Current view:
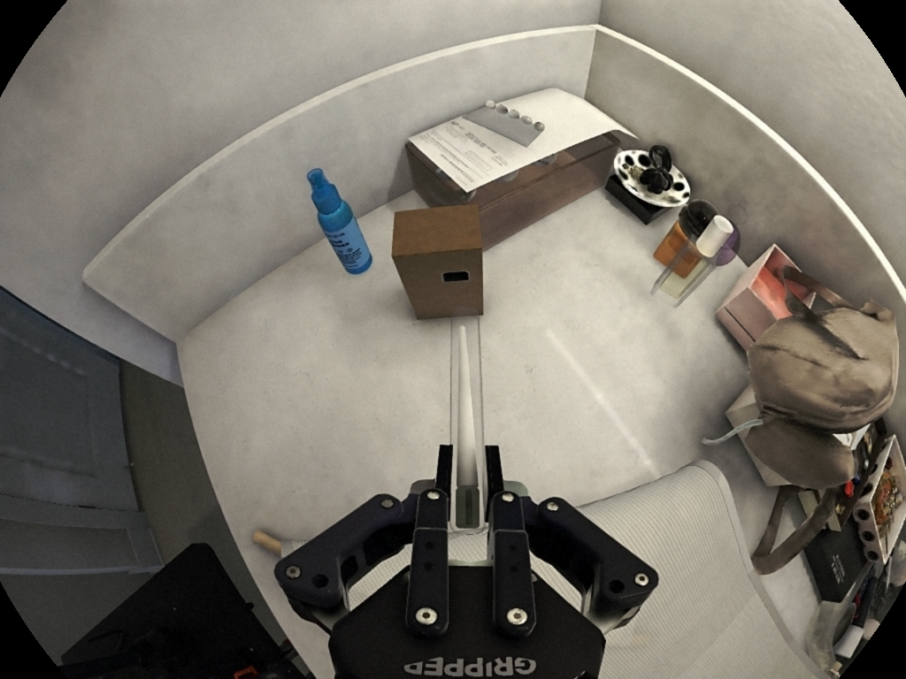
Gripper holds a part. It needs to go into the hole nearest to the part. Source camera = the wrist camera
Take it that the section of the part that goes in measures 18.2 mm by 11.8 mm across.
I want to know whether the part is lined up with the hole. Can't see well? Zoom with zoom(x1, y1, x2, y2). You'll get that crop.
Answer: zoom(370, 250, 560, 440)
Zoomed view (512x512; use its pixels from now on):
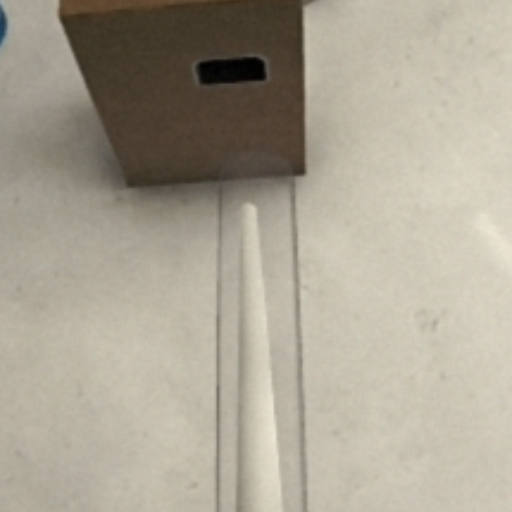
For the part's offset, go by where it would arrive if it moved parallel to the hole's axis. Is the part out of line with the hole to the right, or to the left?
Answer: right
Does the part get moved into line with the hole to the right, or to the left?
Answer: left
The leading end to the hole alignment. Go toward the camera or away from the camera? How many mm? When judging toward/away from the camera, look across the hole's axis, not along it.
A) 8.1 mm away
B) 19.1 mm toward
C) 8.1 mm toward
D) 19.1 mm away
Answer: A
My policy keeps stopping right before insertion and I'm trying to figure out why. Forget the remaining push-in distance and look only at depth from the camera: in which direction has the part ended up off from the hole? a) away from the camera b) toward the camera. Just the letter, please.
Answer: b
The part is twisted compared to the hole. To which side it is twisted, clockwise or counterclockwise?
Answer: Clockwise
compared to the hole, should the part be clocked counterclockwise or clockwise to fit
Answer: counterclockwise
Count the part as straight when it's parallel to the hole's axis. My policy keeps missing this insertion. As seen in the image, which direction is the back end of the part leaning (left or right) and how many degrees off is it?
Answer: Left, 2 degrees
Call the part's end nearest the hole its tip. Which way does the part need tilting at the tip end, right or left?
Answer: Left
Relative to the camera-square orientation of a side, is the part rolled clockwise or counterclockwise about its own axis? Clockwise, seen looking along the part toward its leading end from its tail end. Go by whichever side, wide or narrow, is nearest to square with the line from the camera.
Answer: clockwise
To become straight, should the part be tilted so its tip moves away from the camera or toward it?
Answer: It should be tilted so its tip moves toward the camera.
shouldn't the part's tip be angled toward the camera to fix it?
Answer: yes
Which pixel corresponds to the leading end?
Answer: (255, 161)
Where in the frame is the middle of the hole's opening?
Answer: (231, 71)
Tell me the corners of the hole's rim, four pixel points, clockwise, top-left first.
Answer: (194, 61), (264, 55), (266, 80), (199, 85)
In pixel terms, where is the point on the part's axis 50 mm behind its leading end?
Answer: (259, 340)
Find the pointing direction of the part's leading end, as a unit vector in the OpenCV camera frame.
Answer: [0.00, -0.84, 0.55]
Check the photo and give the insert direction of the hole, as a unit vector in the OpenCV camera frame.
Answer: [-0.04, -0.92, 0.39]
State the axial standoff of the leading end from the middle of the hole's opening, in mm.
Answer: 32.4 mm
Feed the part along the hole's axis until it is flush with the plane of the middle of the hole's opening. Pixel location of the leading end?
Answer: (248, 53)
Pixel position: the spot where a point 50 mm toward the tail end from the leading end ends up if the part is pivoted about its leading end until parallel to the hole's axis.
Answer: (266, 355)
